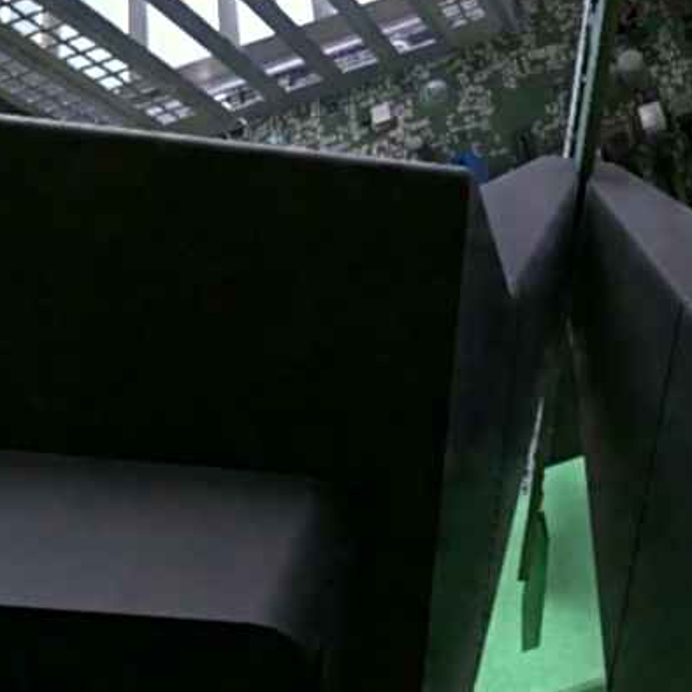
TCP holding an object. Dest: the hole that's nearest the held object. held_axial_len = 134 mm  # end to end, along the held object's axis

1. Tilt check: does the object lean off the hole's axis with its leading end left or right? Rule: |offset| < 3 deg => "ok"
left
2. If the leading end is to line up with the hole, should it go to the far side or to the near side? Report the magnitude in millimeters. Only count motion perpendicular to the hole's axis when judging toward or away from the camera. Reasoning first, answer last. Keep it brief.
Leading end at [529, 496], hole at [535, 572]
Gap along the axis ≈ 7.1 mm
Pushed straight in, it lands at [543, 531]
Its miss has a component of 32.7 px to the far side
Scale that way ≈ 3.54 px/mm
Offset = 32.7 / 3.54 = 9.2 mm
Answer: near side, 9.2 mm
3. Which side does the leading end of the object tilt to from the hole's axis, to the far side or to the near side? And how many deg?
far side, 27 deg
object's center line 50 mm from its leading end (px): [563, 270]
